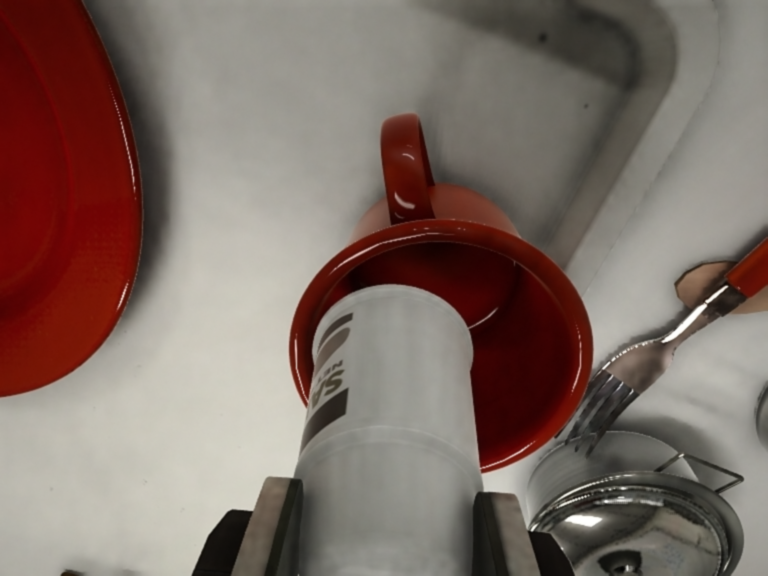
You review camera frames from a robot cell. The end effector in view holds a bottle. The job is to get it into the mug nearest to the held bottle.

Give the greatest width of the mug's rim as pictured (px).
272
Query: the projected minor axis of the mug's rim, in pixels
226
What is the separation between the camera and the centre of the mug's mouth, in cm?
15.1 cm
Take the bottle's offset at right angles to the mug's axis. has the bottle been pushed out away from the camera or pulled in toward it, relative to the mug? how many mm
pulled in toward the camera, 7.8 mm
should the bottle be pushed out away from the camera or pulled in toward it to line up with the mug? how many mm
pushed out away from the camera, 7.8 mm
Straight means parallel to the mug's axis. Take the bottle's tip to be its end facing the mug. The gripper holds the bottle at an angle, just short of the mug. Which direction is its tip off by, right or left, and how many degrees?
Left, 3.8 degrees
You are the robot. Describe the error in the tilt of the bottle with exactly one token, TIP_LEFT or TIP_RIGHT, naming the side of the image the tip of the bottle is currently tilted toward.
TIP_LEFT
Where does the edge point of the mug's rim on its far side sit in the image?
[427, 469]
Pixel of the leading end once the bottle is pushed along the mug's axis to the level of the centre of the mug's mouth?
[393, 343]
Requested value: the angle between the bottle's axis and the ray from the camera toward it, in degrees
37.3
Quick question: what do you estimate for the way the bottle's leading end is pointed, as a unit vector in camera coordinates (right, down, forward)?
[0.04, -0.50, 0.87]
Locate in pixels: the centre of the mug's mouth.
[437, 369]
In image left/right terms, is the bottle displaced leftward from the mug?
Yes
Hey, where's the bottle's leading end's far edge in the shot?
[389, 410]
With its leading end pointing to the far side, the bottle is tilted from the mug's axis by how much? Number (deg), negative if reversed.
-5.0
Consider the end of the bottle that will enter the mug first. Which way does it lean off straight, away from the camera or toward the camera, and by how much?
Toward the camera, 5.0°
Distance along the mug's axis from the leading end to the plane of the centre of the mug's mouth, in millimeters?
5.0 mm
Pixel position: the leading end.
[392, 352]
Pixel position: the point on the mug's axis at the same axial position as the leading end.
[437, 378]
